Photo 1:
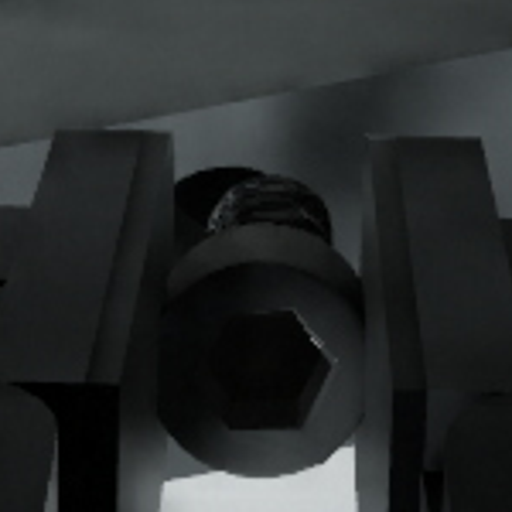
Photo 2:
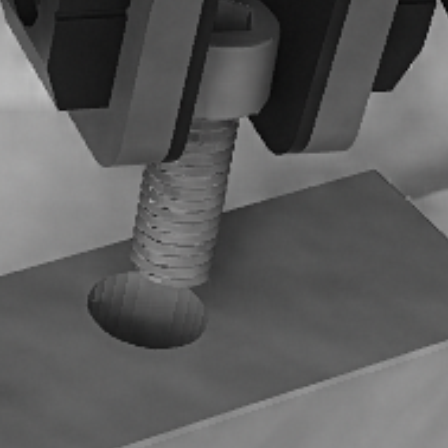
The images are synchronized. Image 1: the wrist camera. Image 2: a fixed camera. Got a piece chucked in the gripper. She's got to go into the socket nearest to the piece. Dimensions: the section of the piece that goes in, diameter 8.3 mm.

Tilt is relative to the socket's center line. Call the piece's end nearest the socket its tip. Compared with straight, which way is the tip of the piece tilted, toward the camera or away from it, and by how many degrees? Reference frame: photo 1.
Away from the camera, 6°
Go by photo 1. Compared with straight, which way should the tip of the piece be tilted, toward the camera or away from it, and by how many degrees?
Toward the camera, 6°
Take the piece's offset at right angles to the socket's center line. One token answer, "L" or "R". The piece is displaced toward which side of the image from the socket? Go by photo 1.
R
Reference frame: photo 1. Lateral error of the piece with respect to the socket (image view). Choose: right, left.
Right
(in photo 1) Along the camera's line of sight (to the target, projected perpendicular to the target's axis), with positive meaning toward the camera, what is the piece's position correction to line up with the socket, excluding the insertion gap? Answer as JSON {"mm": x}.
{"mm": -2.8}
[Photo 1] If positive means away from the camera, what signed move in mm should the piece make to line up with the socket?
+2.8 mm
